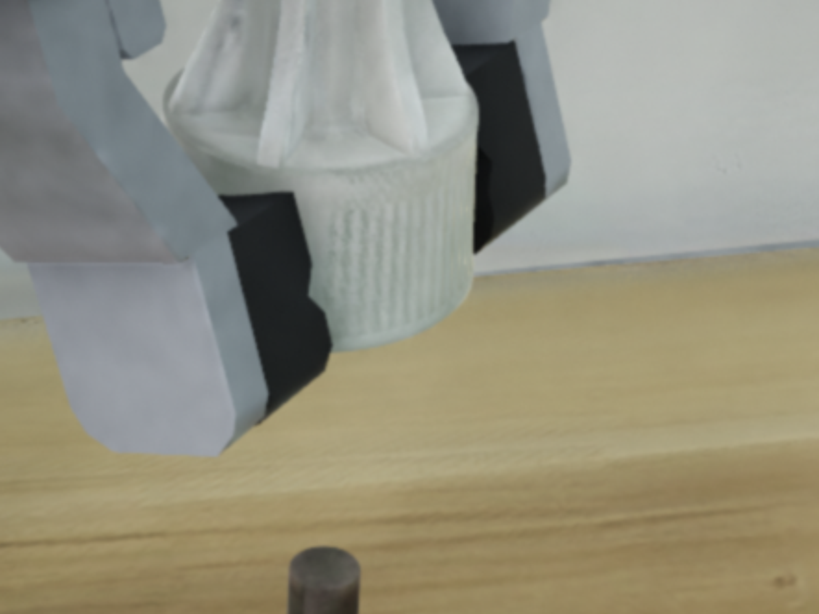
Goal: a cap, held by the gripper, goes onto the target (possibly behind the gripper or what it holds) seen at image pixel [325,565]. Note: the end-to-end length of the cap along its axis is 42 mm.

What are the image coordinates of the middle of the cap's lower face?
(313, 271)
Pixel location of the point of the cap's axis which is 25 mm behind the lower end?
(323, 19)
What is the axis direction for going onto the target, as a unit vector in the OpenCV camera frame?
[-0.06, 0.87, 0.48]
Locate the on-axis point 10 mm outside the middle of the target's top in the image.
(329, 479)
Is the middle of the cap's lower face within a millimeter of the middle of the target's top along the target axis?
no
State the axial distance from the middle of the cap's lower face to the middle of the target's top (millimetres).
31.2 mm
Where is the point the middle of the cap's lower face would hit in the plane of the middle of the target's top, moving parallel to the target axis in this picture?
(301, 551)
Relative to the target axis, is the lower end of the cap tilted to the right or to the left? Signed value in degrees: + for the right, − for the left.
0
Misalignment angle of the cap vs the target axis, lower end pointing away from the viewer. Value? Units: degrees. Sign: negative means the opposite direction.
0
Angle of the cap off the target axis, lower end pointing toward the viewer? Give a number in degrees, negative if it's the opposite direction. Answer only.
0
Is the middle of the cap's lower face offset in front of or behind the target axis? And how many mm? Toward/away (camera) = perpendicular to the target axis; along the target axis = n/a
behind, 2.1 mm
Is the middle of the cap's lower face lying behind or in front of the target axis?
behind
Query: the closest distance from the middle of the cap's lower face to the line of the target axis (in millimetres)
3.1 mm
